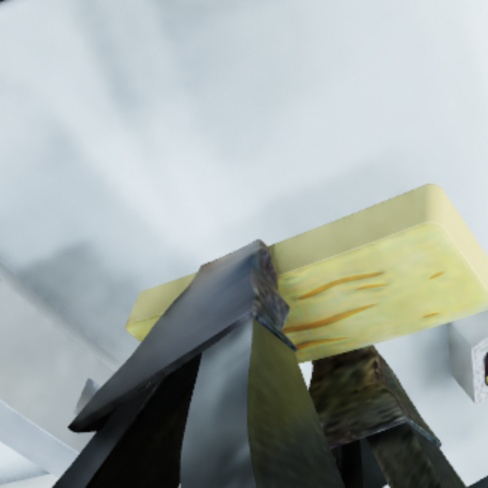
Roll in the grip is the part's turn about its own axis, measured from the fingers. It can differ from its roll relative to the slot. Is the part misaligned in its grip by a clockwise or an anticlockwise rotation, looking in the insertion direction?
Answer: Clockwise
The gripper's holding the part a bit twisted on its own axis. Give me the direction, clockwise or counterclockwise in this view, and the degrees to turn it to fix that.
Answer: Counterclockwise, 4.5°
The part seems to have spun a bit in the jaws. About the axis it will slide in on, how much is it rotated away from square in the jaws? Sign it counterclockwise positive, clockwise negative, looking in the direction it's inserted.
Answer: -4.5°
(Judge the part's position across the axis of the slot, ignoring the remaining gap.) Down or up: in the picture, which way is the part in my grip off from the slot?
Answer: up
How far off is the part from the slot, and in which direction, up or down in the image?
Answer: 18 mm up
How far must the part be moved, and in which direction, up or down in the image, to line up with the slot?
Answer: 18 mm down
